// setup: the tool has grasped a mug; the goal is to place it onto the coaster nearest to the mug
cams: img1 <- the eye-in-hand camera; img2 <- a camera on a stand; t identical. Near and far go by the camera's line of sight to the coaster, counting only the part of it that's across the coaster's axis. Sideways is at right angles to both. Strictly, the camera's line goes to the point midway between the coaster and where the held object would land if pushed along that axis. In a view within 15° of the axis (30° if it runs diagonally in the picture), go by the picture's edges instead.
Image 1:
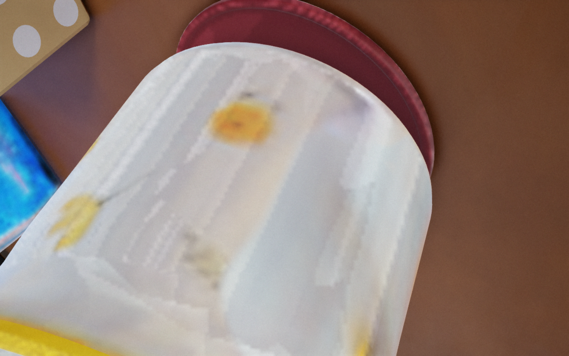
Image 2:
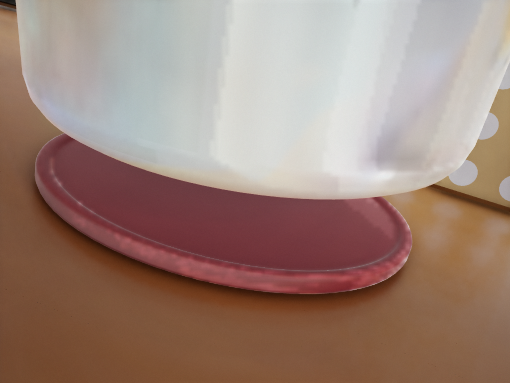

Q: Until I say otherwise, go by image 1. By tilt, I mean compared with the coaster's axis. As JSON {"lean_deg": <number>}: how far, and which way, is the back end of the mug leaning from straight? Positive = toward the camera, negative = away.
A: {"lean_deg": 4}
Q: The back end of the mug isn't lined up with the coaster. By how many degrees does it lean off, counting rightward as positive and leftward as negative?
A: +7°
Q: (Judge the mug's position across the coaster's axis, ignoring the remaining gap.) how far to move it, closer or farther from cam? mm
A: farther, 6.0 mm
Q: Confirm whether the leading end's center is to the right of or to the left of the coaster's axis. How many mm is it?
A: Right, 3.1 mm
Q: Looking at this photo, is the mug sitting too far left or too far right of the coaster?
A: It's sitting too far right.
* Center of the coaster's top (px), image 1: (293, 128)
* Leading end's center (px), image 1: (280, 163)
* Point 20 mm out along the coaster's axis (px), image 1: (262, 171)
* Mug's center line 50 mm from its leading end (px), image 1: (209, 310)
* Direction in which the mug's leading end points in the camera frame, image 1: [0.34, -0.72, 0.61]
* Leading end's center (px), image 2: (252, 110)
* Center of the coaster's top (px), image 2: (234, 176)
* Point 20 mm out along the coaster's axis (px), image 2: (253, 98)
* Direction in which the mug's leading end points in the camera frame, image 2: [-0.15, 0.88, 0.45]
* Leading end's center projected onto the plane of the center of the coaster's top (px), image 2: (234, 185)
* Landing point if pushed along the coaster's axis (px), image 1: (308, 124)
